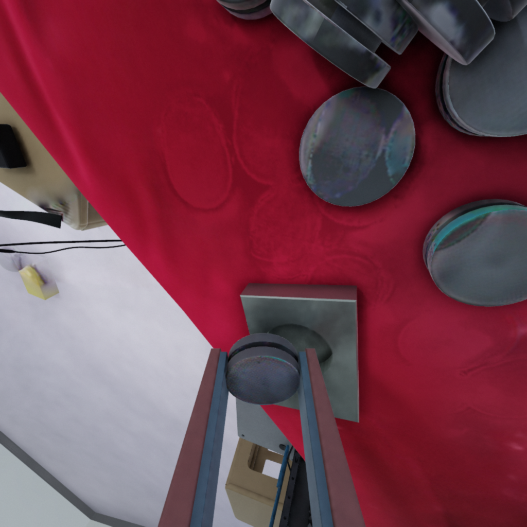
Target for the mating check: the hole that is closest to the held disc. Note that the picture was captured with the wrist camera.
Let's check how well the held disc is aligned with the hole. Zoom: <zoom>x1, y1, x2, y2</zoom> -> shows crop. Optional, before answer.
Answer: <zoom>180, 250, 380, 450</zoom>
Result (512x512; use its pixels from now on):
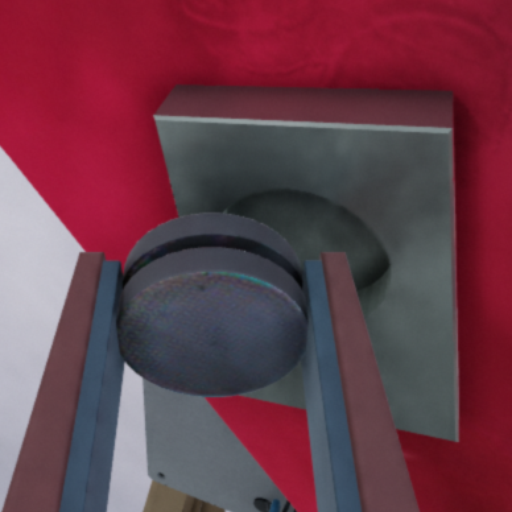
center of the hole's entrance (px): (299,260)
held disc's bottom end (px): (212,277)
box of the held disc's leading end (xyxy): [123, 211, 301, 334]
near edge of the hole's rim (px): (324,197)
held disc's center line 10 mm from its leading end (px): (212,324)
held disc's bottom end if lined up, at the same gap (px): (287,299)
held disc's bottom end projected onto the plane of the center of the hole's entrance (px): (228,240)
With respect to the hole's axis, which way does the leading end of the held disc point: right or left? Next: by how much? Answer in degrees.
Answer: 19° left
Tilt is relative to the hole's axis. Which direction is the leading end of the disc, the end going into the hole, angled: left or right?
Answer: left
